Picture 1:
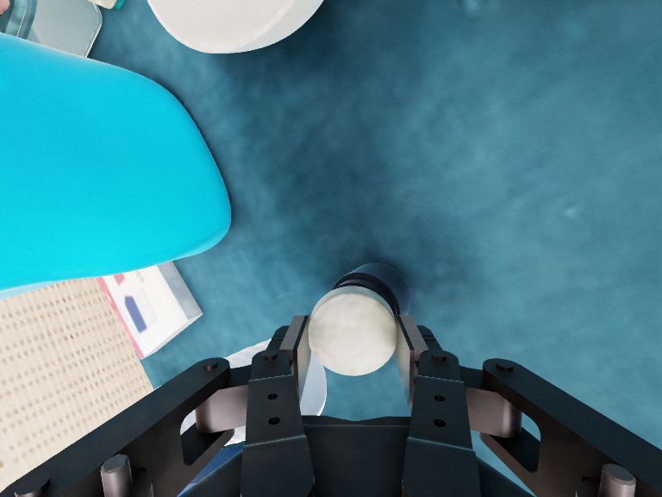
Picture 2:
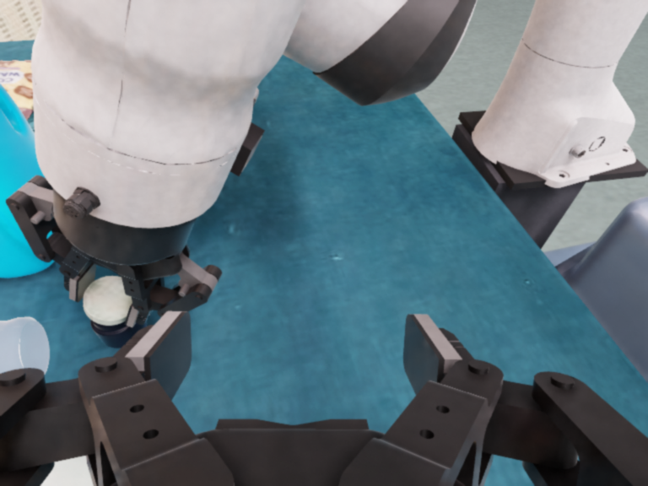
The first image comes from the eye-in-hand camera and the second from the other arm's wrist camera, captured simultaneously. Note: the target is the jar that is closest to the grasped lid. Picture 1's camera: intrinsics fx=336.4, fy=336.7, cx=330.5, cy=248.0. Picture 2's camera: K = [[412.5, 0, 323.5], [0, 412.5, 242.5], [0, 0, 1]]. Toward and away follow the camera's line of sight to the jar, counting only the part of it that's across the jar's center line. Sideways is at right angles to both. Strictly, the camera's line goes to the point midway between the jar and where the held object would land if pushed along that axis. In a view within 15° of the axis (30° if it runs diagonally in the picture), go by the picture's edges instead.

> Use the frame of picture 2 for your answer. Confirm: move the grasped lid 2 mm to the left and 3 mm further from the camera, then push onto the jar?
Not yet. Tilt the grasped lid's tail end 13° to the left and 21° further from the camera, pivoting on its leading end. Then make that move, and push it straight on.
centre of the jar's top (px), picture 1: (354, 317)
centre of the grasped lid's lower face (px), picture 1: (352, 325)
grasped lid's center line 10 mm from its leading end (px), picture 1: (352, 335)
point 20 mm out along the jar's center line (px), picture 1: (336, 333)
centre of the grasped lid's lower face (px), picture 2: (111, 302)
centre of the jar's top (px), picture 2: (111, 308)
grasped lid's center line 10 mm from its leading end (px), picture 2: (111, 297)
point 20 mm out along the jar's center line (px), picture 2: (103, 294)
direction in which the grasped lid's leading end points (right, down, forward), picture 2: [-0.44, 0.50, 0.74]
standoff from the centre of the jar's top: 10 mm
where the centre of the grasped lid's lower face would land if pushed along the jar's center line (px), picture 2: (114, 309)
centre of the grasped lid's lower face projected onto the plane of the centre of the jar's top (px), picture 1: (360, 317)
